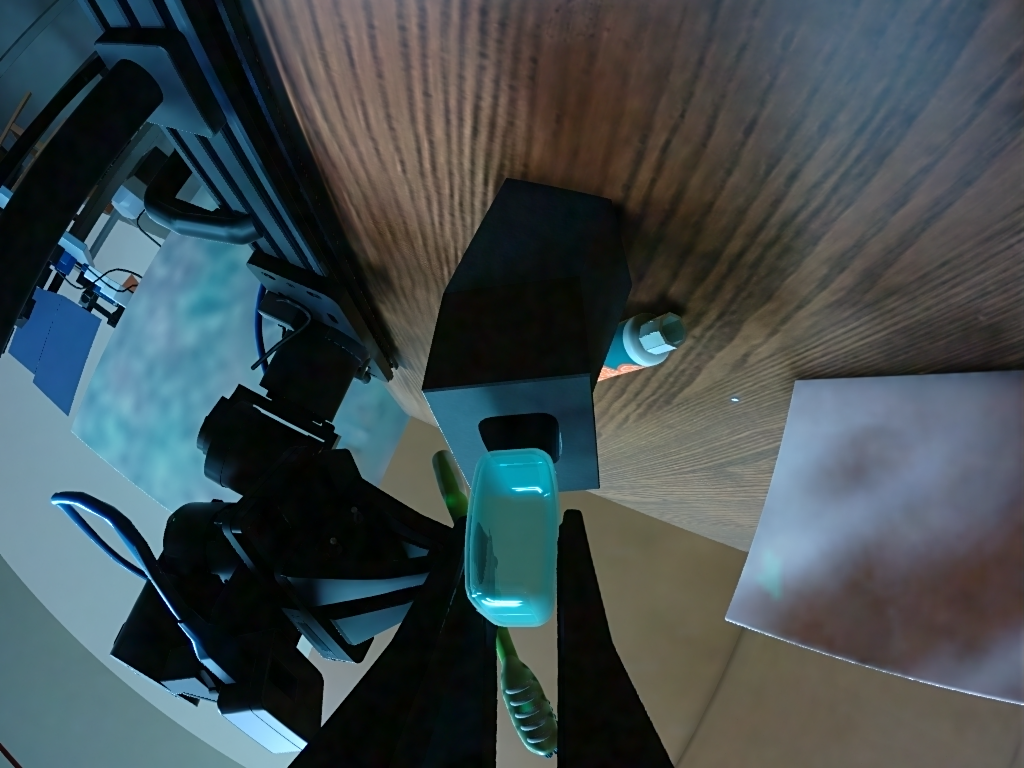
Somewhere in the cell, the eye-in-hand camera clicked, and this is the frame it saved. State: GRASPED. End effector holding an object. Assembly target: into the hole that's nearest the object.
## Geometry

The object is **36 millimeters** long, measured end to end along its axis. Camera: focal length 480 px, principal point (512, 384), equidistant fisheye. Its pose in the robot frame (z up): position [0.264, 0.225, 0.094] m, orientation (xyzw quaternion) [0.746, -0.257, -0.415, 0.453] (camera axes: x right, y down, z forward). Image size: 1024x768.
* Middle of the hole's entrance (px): (522, 443)
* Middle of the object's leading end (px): (520, 470)
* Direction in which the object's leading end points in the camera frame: [0.05, -0.72, 0.69]
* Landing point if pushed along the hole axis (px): (521, 434)
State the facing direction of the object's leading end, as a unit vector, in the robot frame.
[-0.55, -0.02, -0.83]
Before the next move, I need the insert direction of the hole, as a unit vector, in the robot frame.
[-0.55, 0.00, -0.84]
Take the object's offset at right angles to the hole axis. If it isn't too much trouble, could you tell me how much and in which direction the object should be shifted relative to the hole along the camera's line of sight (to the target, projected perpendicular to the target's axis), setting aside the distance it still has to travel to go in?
3.7 mm away from the camera
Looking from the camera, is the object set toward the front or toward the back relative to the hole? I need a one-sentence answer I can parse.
It is set toward the front.
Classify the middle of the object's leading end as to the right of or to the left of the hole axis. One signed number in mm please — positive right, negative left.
-0.3
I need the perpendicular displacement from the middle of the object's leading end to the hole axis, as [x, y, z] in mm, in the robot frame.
[-2.2, -2.7, 1.4]
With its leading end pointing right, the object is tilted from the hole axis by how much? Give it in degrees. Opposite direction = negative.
1
